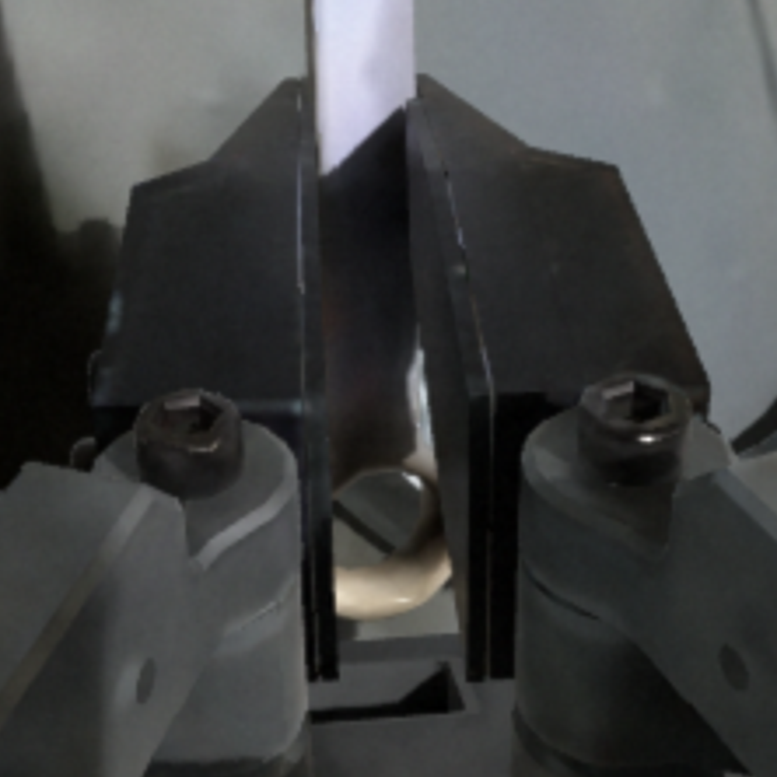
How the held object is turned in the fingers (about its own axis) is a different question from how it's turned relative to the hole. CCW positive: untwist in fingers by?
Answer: -16.7°
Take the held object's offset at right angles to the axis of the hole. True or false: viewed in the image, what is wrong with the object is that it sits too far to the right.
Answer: True
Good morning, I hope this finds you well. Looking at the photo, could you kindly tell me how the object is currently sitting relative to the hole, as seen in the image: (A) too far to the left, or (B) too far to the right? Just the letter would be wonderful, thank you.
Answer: B
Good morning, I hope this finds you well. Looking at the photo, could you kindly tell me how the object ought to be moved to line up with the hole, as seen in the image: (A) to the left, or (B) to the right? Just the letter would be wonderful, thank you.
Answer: A
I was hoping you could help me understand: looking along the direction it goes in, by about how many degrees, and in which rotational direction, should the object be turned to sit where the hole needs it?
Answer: 10.9° clockwise
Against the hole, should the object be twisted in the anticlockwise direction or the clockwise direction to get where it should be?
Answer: clockwise
